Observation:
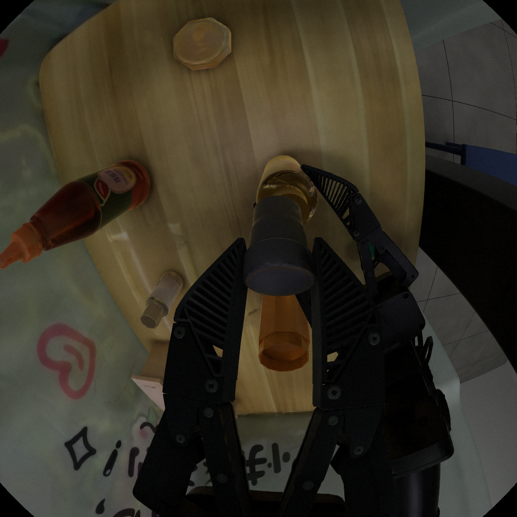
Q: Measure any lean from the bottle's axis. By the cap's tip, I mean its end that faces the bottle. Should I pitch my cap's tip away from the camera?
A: Yes.
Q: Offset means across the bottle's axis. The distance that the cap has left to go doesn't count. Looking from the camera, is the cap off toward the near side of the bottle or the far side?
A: Near side
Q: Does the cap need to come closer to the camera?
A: No.
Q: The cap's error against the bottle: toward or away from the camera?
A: Toward
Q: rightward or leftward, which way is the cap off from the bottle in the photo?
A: leftward
